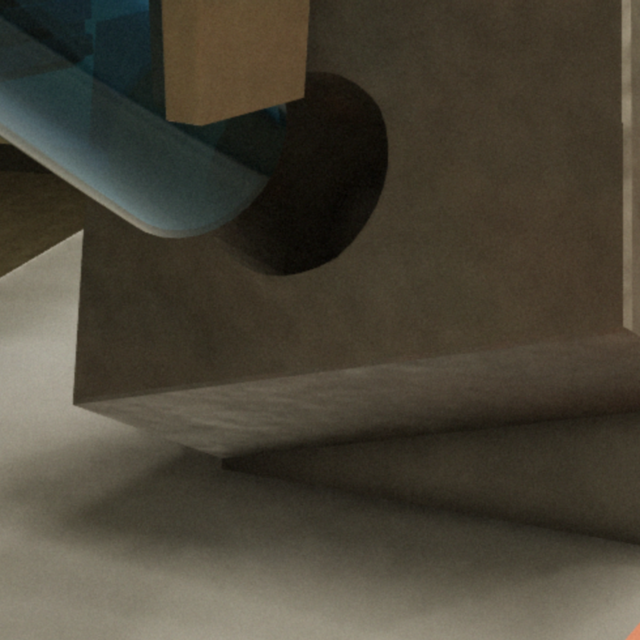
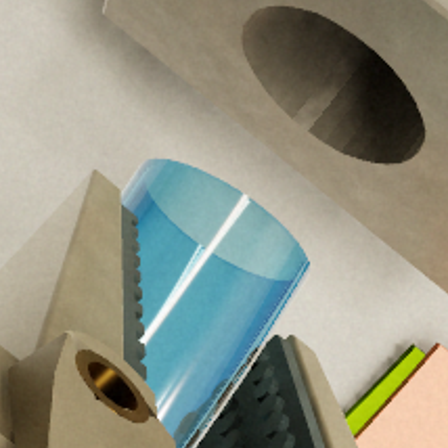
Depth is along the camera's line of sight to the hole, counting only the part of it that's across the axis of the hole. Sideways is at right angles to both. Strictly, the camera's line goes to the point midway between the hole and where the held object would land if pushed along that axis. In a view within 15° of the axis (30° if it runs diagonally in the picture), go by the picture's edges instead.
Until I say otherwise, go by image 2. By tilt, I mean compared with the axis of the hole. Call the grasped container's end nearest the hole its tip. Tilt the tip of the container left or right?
Right
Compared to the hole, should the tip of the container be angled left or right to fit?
Right.
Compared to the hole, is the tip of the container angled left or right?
Left.
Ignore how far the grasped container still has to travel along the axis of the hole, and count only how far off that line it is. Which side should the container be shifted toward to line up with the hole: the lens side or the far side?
the lens side
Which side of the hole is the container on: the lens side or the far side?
the far side
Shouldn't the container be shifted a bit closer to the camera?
Yes
